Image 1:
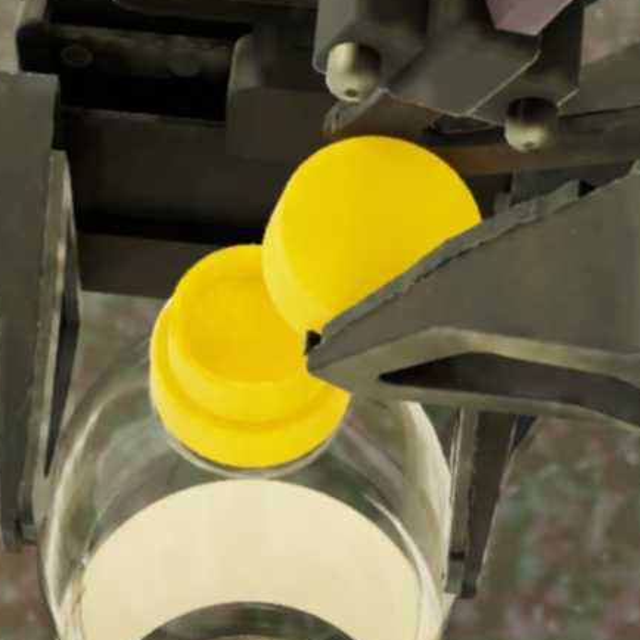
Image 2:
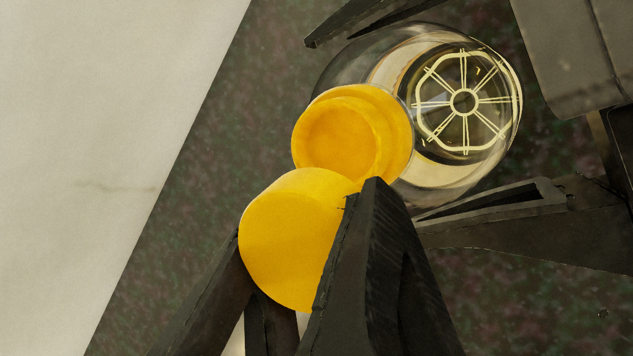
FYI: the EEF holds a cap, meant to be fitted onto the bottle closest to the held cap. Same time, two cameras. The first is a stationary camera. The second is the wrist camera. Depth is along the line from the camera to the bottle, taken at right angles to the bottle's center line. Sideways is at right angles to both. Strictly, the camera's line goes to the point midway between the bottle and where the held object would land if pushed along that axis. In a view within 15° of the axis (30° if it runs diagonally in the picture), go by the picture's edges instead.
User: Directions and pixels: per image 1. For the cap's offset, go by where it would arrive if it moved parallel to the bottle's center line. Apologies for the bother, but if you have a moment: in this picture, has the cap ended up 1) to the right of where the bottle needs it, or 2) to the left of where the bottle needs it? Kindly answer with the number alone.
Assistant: 1

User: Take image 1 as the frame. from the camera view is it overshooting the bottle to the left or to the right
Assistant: to the right

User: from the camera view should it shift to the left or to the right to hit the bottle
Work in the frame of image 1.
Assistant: to the left

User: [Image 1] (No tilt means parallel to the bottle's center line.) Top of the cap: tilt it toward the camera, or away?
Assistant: Away

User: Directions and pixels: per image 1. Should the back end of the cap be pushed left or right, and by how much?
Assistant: Left, 10°

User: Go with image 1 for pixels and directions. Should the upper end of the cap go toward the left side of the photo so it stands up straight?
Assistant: Yes

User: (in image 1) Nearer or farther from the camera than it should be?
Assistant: nearer

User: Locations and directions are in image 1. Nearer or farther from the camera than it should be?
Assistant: nearer

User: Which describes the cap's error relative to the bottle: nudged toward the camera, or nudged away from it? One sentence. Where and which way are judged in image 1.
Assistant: It's nudged toward the camera.
